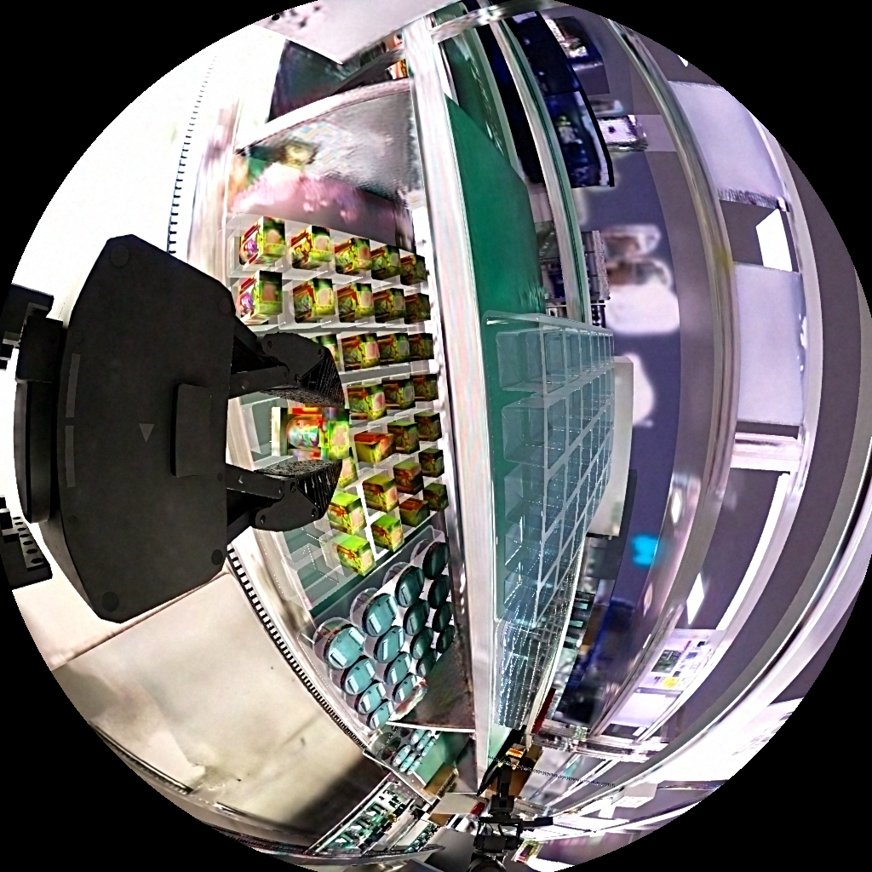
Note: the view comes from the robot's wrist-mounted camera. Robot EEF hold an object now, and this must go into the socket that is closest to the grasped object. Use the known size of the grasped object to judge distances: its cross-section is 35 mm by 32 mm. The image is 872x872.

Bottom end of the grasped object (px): (286, 430)
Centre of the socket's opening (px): (278, 424)
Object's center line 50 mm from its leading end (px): (337, 433)
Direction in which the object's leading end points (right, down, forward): [-0.93, -0.04, 0.38]
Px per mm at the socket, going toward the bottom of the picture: 1.3
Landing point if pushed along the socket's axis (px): (274, 429)
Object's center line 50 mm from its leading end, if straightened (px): (326, 434)
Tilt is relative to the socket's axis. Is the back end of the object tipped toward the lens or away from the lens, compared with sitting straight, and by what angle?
Away from the lens, 10°
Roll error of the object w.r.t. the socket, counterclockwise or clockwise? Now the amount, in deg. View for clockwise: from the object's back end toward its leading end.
Clockwise, 14°
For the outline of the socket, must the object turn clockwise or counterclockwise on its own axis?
Counterclockwise
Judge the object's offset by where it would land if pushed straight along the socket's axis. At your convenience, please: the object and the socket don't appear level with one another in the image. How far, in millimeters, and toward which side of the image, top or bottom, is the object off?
Toward the bottom, 4.4 mm
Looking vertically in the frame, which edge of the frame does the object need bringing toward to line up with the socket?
The top edge
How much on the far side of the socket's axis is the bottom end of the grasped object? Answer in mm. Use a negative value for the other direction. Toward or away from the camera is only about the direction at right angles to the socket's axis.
-2.7
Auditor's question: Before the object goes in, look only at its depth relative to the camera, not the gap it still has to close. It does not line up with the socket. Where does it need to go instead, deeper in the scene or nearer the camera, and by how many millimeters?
Deeper in the scene, 2.7 mm
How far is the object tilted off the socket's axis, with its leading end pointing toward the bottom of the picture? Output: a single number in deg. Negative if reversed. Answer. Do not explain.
1
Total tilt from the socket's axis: 10°
